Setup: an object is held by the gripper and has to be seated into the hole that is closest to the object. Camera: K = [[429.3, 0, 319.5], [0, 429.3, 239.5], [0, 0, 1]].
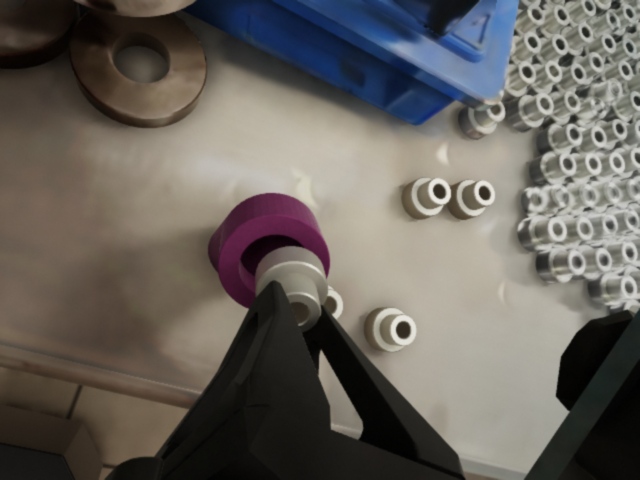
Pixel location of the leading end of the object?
(290, 276)

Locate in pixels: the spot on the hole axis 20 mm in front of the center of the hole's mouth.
(278, 290)

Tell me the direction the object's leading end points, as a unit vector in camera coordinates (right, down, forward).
[-0.14, -0.48, 0.87]

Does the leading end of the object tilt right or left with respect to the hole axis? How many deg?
right, 1°

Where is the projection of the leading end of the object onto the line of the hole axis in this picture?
(276, 279)

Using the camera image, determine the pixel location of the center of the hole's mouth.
(275, 267)

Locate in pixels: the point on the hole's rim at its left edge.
(239, 273)

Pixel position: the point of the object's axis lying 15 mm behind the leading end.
(292, 297)

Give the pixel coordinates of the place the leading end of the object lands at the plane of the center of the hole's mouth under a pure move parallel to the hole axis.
(287, 264)

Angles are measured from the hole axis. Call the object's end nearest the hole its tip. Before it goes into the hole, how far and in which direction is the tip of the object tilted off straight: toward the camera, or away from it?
3° toward the camera

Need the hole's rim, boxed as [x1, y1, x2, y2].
[238, 234, 310, 297]
